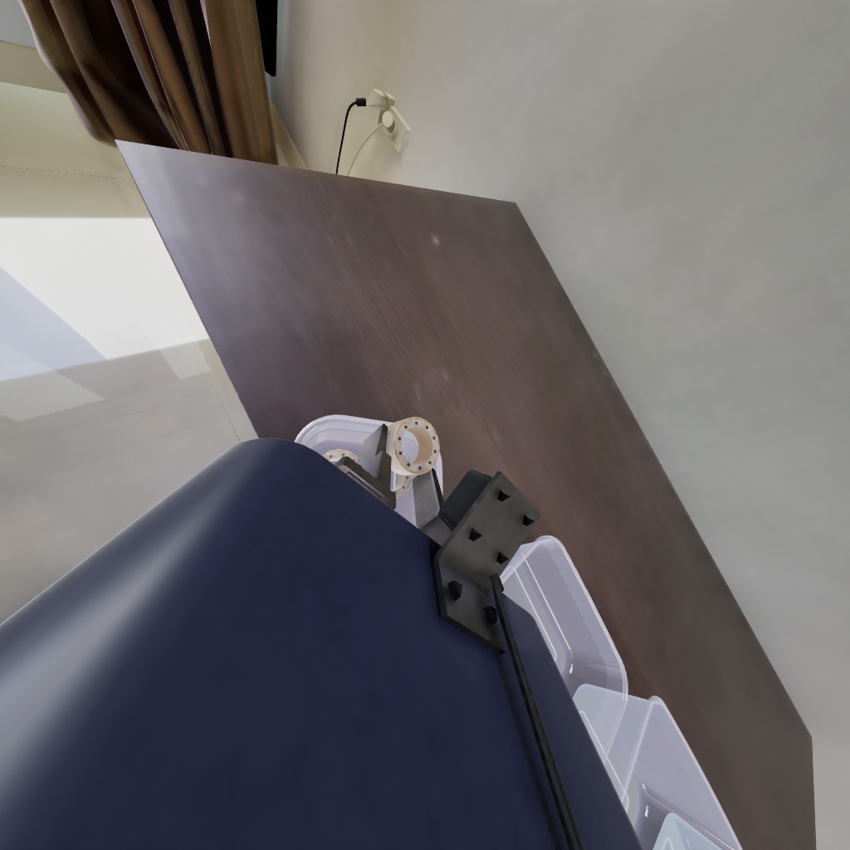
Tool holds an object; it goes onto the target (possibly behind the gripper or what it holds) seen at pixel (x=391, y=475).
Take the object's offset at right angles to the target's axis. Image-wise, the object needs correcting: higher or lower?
Lower

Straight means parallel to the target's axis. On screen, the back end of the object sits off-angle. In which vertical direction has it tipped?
Down

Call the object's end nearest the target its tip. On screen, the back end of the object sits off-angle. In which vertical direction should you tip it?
Up

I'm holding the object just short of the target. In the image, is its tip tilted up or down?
Up

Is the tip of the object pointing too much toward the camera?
Yes
